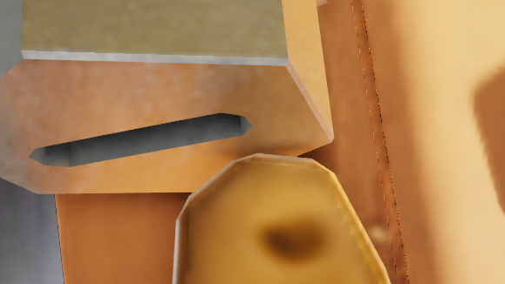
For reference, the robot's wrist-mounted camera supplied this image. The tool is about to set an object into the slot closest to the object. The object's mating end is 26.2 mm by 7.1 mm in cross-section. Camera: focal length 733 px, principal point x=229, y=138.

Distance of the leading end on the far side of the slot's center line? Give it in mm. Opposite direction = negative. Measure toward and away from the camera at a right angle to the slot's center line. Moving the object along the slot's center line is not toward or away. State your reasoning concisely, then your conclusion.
Leading end at x=264, y=156, slot at x=138, y=142
Gap along the axis ≈ 0.3 mm
Pushed straight in, it lands at x=263, y=154
Its miss has a component of 20.5 px to the far side
Scale that way ≈ 2.74 px/mm
Offset = 20.5 / 2.74 = 7.5 mm
=> +7.5
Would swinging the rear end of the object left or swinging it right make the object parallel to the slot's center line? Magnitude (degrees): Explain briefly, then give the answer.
Leading end at x=264, y=156
10 mm back along its center line: x=273, y=232
If it were straight, that would be at x=271, y=232
The difference has a component of 1.9 px right
At about 8.12 px/mm, that's 1.9 / 8.12 = 0.2 mm
Its rear end leans asin(0.2 / 10) = 1° that way, so its leading end points left
=> Left, 1 degree
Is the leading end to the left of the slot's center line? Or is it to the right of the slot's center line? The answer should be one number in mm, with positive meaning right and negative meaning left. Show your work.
Leading end at x=264, y=156, slot at x=138, y=142
Gap along the axis ≈ 0.3 mm
Pushed straight in, it lands at x=263, y=154
Its miss has a component of 124.6 px right
Scale that way ≈ 8.16 px/mm
Offset = 124.6 / 8.16 = 15.3 mm
=> +15.3
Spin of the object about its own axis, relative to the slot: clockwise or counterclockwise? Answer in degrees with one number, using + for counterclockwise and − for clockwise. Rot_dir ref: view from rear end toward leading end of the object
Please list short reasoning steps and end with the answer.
Across its leading end, its midline runs from x=221, y=161 to x=307, y=151
Matched to the slot, that would run from x=223, y=164 to x=306, y=147
So it's rolled about 13° clockwise
=> -13
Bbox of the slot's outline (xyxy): [32, 112, 250, 167]
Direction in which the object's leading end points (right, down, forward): [-0.10, -0.93, 0.35]
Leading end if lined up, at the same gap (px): x=138, y=144
